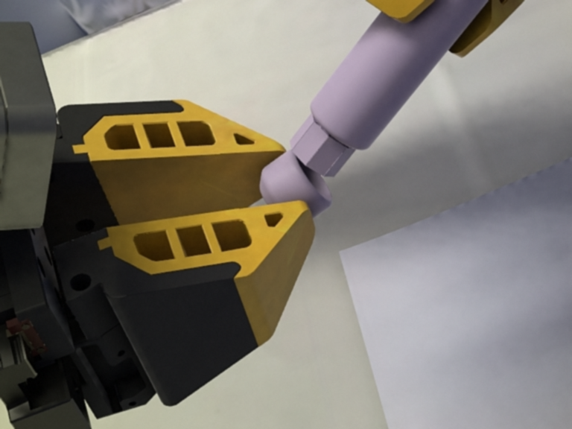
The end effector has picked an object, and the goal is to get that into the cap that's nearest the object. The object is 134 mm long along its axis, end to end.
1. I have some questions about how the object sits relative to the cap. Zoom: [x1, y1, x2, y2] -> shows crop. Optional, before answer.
[150, 0, 480, 330]
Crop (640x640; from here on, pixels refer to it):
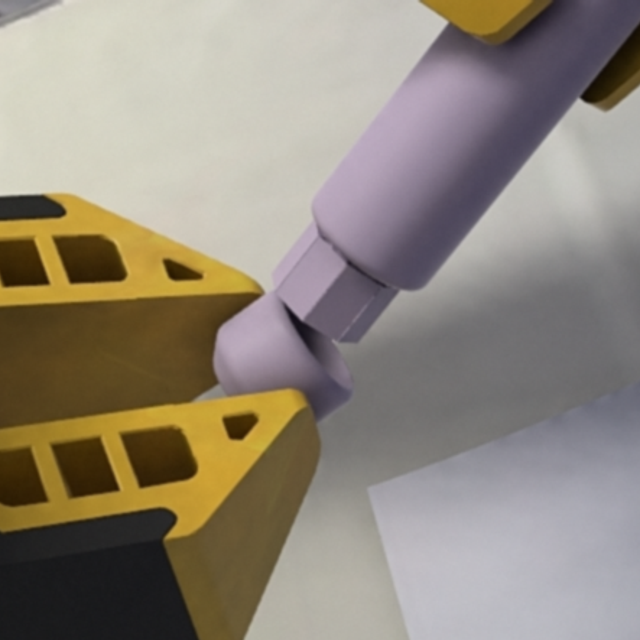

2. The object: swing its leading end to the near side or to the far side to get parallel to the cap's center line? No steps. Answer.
Near side

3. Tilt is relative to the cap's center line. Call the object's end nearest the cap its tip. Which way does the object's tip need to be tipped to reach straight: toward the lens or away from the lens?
Toward the lens, by 7°.

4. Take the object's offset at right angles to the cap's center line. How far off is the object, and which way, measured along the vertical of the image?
4 mm toward the top

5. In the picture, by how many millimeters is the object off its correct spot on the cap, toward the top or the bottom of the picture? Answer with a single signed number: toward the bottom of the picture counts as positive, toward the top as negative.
-4 mm

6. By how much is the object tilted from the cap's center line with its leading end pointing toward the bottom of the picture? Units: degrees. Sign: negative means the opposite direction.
15

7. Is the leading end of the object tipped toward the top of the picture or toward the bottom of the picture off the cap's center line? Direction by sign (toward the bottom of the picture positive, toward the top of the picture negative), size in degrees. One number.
15

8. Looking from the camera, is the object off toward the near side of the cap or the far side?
Near side
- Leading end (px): [314, 308]
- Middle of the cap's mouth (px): [317, 341]
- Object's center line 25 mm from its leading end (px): [413, 183]
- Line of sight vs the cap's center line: 78°
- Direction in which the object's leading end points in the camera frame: [-0.58, 0.73, 0.36]
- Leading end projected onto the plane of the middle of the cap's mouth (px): [287, 327]
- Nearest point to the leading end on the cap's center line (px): [343, 322]
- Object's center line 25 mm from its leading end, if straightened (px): [447, 213]
